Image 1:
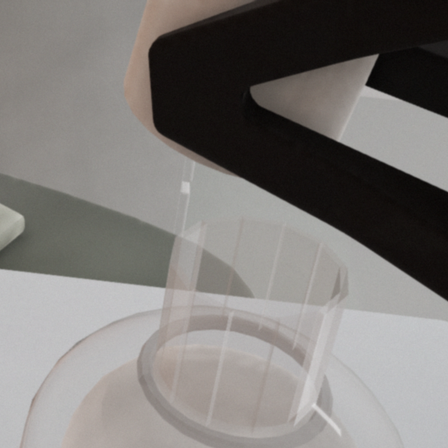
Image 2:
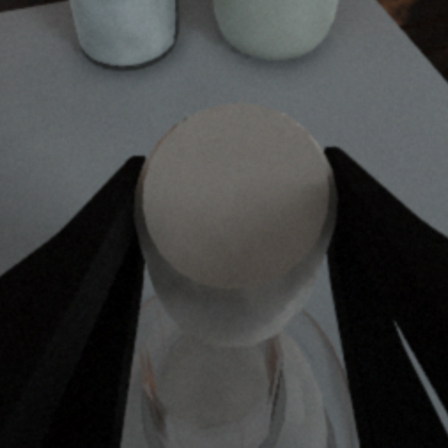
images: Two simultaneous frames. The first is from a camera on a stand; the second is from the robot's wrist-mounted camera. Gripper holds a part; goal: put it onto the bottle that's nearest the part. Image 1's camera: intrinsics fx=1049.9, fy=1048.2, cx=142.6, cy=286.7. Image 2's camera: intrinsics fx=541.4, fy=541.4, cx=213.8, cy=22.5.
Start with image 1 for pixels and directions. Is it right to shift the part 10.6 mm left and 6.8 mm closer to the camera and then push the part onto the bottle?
No. That move goes the wrong way. Swing the part's back end 10° left, pivoting on its lower end. Shift the part 10.6 mm right and 6.8 mm closer to the camera. Then slide it straight on.
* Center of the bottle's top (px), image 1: (260, 264)
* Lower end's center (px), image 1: (228, 116)
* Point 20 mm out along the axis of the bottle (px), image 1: (282, 167)
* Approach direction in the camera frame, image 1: [-0.12, 0.80, 0.59]
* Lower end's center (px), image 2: (234, 246)
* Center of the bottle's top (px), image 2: (211, 350)
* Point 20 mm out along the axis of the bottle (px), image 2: (209, 310)
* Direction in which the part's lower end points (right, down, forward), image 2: [0.02, 0.66, 0.75]
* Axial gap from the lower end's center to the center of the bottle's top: 24.0 mm
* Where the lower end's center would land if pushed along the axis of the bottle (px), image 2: (233, 298)
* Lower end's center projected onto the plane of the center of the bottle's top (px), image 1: (206, 233)
